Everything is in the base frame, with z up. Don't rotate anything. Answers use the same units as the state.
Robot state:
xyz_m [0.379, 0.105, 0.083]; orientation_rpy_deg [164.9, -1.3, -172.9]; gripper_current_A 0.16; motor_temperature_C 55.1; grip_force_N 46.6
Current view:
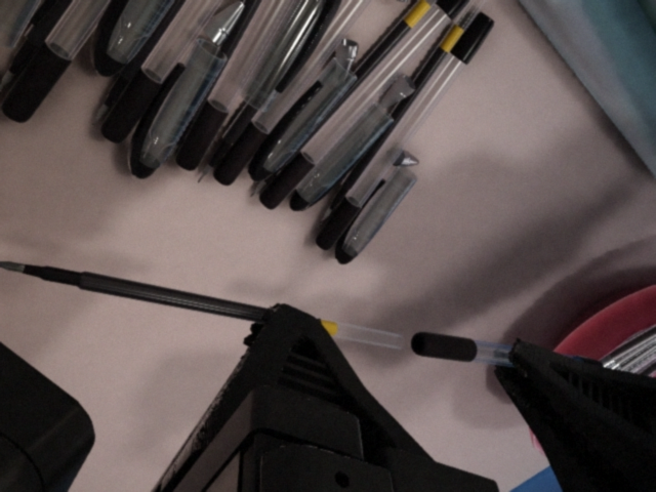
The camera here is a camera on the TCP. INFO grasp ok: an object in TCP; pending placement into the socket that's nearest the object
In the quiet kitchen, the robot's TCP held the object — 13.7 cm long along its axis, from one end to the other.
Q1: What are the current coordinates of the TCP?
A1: [0.379, 0.105, 0.083]
